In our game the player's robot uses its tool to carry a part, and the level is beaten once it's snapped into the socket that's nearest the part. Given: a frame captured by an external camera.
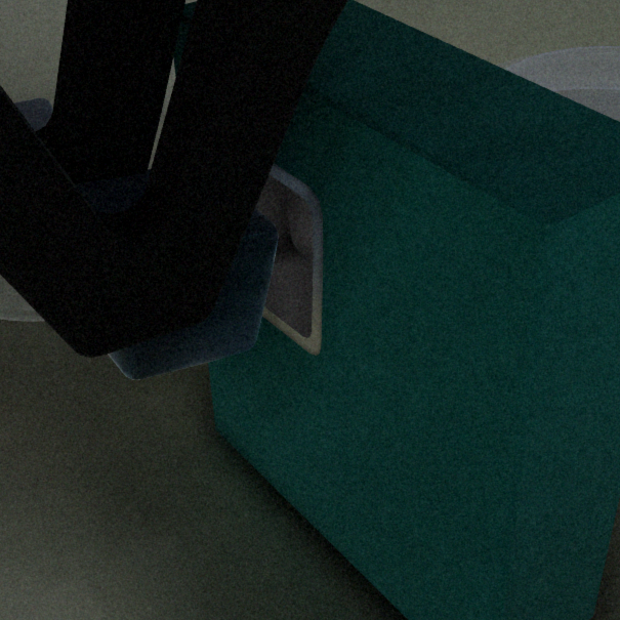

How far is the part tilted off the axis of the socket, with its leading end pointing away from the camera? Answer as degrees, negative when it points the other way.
4.2
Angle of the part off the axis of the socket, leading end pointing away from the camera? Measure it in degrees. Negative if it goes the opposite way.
4.2
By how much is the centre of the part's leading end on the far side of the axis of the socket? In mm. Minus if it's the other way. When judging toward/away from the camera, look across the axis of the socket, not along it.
0.6
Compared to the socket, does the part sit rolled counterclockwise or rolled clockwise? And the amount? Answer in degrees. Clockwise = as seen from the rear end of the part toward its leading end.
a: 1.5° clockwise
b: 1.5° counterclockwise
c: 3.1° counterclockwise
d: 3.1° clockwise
d
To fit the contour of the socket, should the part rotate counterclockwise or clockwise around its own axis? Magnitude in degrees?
counterclockwise, 3.1°
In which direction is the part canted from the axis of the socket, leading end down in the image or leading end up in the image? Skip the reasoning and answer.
down
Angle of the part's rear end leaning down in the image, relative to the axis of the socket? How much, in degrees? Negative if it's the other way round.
-8.2
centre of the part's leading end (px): (236, 253)
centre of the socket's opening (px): (261, 241)
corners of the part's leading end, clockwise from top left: (202, 153), (287, 225), (269, 353), (192, 276)
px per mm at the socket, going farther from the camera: 3.7
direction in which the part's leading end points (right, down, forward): [0.76, -0.23, 0.61]
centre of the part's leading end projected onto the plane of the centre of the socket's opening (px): (260, 243)
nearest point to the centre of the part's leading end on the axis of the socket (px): (237, 251)
